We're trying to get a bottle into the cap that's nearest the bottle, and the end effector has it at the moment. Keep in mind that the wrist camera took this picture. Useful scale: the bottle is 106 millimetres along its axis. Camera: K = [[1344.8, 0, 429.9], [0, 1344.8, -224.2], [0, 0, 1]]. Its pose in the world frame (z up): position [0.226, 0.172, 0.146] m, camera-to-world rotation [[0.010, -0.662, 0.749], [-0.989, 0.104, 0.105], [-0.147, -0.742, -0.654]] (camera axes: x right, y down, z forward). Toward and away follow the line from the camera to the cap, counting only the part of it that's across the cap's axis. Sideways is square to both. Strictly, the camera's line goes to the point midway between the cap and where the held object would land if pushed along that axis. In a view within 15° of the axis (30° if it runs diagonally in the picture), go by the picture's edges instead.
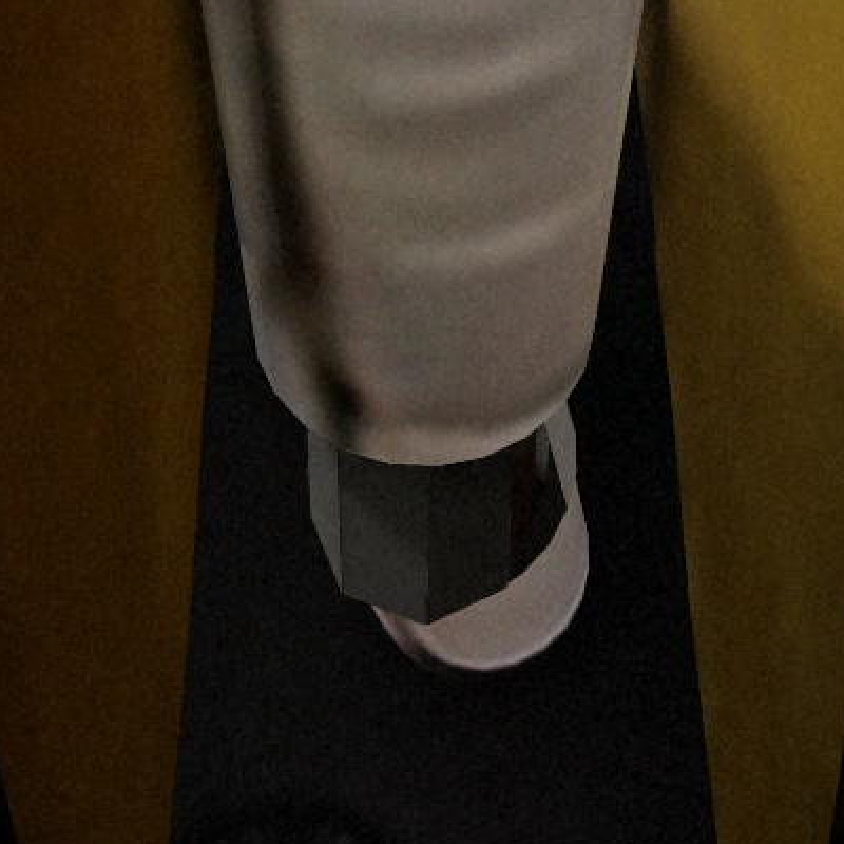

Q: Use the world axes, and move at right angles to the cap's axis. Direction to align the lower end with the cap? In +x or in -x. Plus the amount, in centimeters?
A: 0.71 cm +x
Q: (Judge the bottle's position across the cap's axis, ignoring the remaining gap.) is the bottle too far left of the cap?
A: yes
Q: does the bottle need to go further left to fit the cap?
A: no
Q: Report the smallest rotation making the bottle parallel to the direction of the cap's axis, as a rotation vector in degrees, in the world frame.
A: [-8, -14, 0]
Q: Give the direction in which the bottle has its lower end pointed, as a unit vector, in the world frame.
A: [-0.24, 0.14, -0.96]
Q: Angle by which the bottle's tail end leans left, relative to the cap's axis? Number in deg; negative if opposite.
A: -13
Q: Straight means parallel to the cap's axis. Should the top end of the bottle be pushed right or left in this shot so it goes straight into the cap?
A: Left.
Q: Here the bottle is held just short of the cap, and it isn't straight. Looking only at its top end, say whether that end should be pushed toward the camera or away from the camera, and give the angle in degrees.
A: Toward the camera, 10°
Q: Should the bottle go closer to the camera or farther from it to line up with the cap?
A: Farther
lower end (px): (421, 514)
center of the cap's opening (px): (440, 454)
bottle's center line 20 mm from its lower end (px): (422, 340)
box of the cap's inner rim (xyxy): [334, 349, 548, 572]
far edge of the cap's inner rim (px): (403, 356)
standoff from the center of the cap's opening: 0.65 cm
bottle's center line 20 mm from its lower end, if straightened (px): (378, 404)
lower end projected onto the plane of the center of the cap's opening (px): (433, 544)
